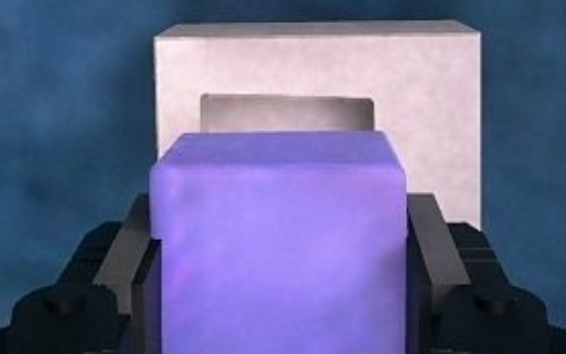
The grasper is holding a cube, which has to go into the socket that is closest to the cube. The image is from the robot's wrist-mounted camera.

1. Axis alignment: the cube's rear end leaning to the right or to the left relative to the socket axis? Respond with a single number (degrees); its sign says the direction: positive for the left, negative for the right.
0
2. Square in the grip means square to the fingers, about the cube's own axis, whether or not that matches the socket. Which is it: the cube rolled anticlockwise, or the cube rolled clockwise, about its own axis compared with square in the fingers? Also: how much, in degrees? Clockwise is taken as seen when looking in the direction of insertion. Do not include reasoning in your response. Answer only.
3° anticlockwise
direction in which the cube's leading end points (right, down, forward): [-0.01, -0.05, 1.00]
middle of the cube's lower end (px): (286, 226)
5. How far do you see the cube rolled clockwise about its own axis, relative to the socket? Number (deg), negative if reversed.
-2
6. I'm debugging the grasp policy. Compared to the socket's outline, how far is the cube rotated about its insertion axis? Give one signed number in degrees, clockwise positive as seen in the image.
-2°
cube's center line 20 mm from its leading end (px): (284, 260)
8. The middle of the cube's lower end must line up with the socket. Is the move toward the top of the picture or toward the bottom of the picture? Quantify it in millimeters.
5.6 mm down
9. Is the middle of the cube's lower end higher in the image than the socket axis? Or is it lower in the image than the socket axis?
higher
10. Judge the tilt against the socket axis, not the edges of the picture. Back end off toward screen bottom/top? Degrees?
Toward screen top, 2°
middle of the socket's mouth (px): (287, 177)
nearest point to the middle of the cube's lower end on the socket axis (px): (280, 256)
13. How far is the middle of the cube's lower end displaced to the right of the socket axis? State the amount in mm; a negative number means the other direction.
1.1
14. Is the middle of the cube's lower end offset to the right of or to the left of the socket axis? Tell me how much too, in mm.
1.1 mm right
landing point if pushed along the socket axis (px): (292, 155)
